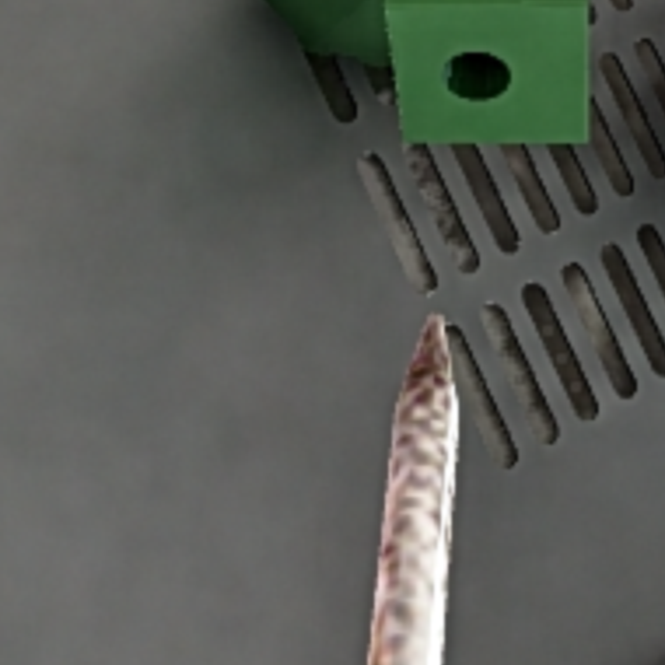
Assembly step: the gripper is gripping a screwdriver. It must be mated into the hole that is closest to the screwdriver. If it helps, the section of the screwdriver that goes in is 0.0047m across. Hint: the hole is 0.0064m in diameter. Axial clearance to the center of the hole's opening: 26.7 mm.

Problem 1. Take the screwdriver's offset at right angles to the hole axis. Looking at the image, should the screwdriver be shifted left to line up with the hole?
No

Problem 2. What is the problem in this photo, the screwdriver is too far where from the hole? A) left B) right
A

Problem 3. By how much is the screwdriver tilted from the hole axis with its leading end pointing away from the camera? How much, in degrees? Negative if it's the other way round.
6.8
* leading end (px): (435,318)
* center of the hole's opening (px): (476,76)
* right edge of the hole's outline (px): (511,79)
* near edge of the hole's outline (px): (478,51)
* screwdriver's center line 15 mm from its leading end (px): (421,473)
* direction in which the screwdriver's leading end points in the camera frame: [0.08, -0.67, 0.74]
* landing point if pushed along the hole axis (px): (455,78)
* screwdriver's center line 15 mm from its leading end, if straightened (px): (421,486)
